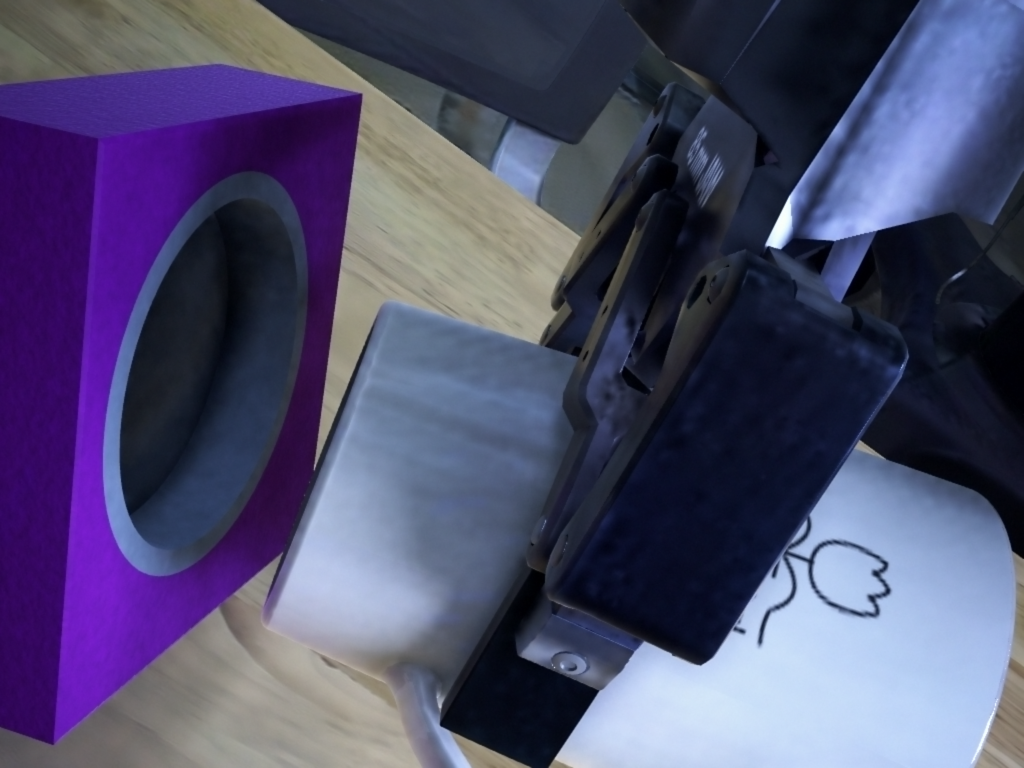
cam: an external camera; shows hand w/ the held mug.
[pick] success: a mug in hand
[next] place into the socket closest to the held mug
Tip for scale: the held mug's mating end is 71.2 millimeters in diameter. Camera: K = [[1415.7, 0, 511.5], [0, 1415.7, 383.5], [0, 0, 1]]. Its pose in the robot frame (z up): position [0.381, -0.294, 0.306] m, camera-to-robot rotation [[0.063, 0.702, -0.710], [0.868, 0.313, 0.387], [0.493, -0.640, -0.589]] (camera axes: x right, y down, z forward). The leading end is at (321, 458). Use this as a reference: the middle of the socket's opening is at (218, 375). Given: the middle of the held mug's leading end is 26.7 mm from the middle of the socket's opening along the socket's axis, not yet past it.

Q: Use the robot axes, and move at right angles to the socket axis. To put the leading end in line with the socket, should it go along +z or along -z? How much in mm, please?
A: +z, 6 mm

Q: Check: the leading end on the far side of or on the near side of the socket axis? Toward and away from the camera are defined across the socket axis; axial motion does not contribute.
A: near side

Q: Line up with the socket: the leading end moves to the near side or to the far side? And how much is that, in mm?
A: far side, 2 mm

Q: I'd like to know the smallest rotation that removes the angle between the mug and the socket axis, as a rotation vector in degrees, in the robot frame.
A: [18, -2, -11]

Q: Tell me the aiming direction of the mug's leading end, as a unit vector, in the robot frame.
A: [-0.22, -0.96, -0.15]

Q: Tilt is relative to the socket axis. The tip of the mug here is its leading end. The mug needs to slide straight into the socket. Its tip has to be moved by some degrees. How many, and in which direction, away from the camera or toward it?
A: 21 degrees, away from the camera.

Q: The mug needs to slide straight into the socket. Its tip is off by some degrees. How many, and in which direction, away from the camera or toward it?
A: 21 degrees, toward the camera.

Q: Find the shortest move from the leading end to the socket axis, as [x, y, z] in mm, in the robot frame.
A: [-8.7, 0.6, 6.4]

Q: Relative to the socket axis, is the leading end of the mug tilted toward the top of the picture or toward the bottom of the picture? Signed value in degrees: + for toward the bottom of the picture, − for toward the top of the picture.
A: -6

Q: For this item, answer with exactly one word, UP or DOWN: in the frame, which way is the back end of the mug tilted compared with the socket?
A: DOWN
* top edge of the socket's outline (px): (267, 203)
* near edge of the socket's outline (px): (135, 349)
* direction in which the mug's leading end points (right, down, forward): [-0.92, -0.36, -0.12]
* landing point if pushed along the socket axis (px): (199, 425)
